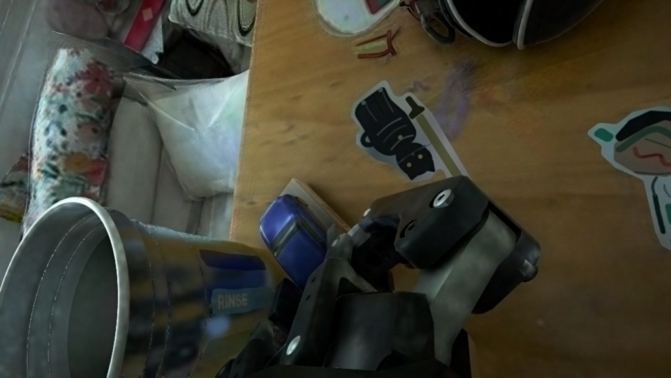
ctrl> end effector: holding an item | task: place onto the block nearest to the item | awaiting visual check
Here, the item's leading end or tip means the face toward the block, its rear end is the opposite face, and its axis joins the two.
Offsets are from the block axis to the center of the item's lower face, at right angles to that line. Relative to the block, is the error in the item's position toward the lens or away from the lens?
Toward the lens
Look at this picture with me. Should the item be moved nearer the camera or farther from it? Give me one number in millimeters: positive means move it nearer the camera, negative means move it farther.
-2.8 mm
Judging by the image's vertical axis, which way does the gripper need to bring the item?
Up
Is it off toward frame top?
No
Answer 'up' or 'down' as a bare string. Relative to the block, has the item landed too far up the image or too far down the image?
down
